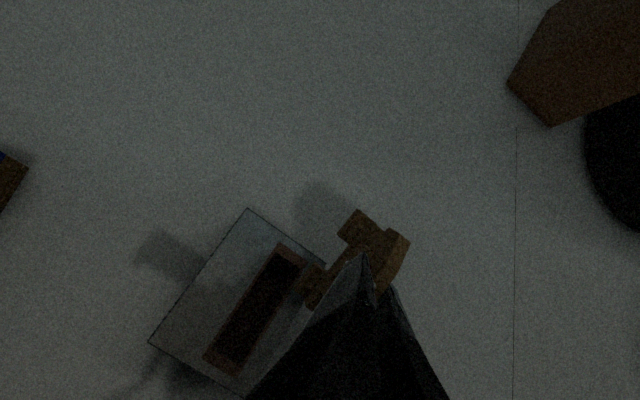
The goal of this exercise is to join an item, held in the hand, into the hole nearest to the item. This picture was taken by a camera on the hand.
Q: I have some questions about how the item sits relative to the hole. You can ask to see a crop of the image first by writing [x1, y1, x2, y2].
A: [90, 80, 410, 400]
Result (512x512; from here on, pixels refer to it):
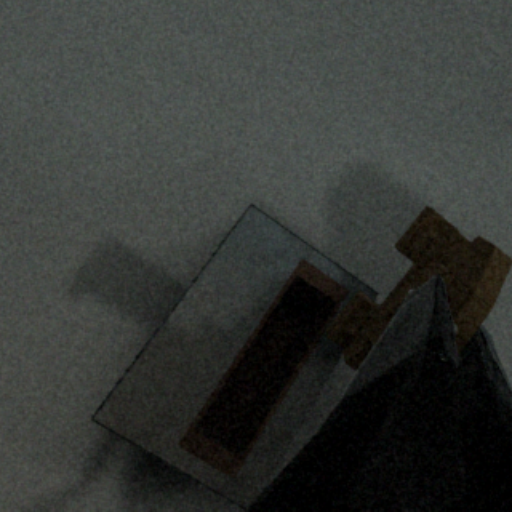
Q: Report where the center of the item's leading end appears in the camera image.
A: (390, 278)
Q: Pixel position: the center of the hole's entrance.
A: (270, 362)
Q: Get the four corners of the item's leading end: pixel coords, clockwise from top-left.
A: (426, 204), (453, 227), (354, 349), (325, 330)
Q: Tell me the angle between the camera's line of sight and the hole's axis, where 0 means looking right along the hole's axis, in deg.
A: 11.5
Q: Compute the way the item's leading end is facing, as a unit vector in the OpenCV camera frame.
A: [-0.22, -0.19, 0.96]
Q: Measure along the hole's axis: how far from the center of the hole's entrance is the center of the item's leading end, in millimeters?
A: Unclear when looking along the axis: roughly 16 to 33 mm. A look from the side would settle it.
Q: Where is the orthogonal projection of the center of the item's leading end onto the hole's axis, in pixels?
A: (281, 369)
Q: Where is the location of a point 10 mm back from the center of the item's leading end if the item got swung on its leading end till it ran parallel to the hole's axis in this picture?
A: (404, 276)
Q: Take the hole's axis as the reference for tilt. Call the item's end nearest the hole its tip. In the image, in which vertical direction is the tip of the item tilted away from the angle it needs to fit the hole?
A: Up
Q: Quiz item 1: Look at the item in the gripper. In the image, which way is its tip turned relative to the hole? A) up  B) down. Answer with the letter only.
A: A
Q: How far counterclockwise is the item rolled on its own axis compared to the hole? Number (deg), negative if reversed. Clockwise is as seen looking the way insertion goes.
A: -0.6
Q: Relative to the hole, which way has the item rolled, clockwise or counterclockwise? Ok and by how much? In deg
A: 0.6° clockwise
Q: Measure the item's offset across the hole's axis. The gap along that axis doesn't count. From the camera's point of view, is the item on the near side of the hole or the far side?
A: The far side.
